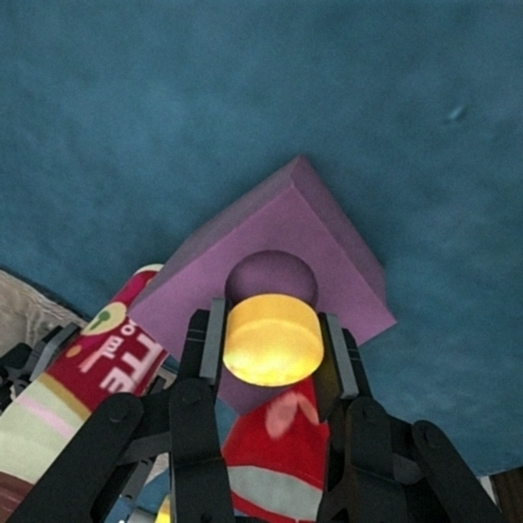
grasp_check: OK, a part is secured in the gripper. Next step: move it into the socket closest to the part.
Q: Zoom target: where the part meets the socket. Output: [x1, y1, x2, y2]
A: [190, 200, 370, 380]
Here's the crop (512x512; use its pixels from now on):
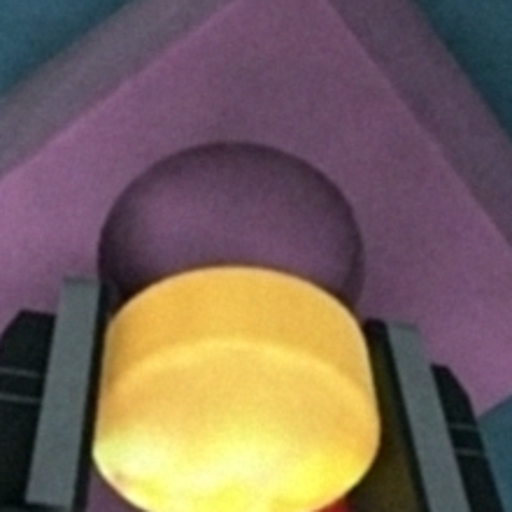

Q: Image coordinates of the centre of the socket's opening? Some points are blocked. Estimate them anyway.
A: (231, 267)

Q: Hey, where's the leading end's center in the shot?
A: (234, 355)

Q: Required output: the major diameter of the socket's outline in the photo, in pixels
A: 269

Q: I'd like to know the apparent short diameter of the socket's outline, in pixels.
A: 238

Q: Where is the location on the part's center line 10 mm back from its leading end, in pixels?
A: (236, 411)

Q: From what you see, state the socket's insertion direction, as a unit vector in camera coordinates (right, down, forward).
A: [-0.02, -0.39, 0.92]

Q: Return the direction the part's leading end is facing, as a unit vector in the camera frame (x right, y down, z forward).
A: [-0.01, -0.60, 0.80]

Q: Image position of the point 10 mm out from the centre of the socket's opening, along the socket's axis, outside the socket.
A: (235, 298)

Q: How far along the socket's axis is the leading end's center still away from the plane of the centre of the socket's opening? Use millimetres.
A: 19.5 mm

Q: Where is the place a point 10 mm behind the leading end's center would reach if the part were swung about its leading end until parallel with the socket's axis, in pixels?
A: (238, 397)

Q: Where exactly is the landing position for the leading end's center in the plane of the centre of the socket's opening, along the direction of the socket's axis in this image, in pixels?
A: (228, 288)

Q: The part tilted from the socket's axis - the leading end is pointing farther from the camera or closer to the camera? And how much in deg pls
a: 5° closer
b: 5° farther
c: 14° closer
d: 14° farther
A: c

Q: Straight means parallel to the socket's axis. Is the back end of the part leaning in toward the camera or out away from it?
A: away

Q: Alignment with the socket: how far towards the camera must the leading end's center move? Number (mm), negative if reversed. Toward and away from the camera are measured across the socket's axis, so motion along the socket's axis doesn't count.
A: +3.9

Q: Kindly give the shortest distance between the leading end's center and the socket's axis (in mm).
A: 4.0
